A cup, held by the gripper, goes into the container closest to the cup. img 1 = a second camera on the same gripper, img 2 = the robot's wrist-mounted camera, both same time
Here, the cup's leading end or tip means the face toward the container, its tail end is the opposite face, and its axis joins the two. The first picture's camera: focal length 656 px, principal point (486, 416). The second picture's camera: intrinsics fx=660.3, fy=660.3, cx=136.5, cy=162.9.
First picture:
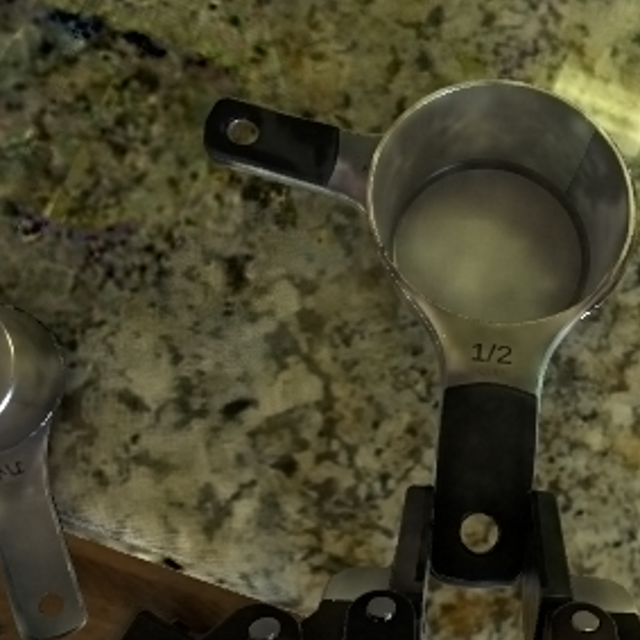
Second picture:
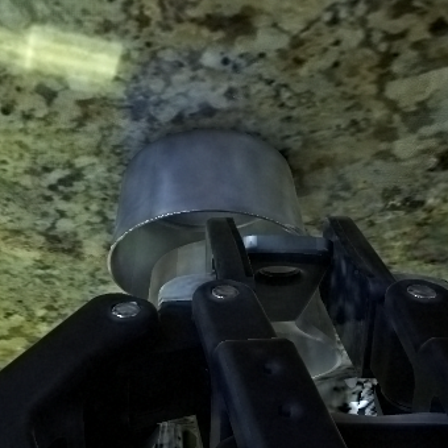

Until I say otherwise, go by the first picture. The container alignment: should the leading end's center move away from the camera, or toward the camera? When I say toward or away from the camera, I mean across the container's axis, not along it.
away
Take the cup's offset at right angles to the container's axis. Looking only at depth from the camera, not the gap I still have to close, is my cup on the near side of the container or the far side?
It's on the near side.
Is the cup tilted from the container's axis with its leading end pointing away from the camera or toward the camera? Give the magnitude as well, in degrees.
toward, 6 deg
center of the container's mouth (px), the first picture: (515, 209)
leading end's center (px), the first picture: (489, 254)
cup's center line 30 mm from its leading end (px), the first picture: (501, 207)
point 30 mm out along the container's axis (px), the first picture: (528, 169)
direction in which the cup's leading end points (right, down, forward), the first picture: [-0.10, 0.19, 0.98]
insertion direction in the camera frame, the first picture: [-0.09, 0.08, 0.99]
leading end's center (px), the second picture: (235, 271)
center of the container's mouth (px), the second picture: (208, 268)
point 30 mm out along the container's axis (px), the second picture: (210, 334)
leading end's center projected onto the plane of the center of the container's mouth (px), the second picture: (233, 241)
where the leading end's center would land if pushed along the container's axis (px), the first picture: (485, 268)
